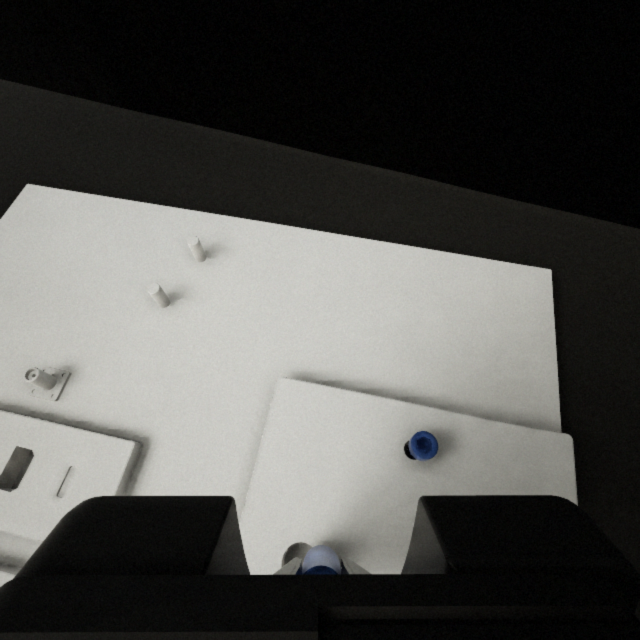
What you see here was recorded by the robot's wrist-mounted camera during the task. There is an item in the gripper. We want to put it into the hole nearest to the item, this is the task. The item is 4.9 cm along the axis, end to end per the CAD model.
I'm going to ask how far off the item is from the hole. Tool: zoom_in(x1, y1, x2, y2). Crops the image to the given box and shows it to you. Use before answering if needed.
zoom_in(240, 490, 390, 640)
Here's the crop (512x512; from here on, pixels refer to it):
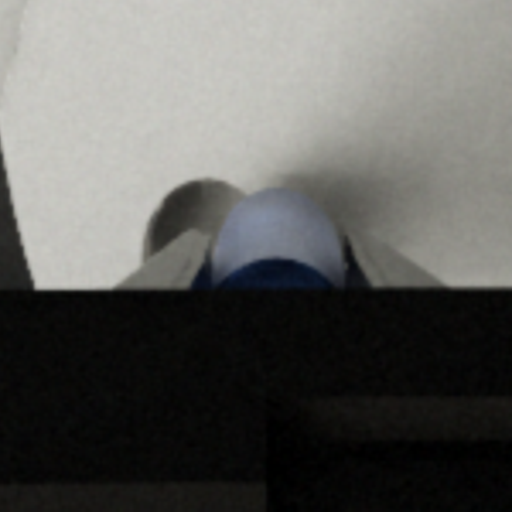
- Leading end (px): [279, 258]
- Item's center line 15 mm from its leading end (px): [279, 282]
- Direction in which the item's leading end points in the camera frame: [0.01, 0.40, 0.92]
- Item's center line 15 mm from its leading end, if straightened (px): [278, 273]
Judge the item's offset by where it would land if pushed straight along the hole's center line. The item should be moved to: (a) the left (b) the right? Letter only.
a
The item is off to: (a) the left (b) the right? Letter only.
b
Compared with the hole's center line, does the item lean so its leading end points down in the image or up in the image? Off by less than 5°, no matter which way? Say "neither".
neither
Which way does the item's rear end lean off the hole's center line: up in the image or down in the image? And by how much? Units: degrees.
Down, 3°
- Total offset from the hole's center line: 9.3 mm
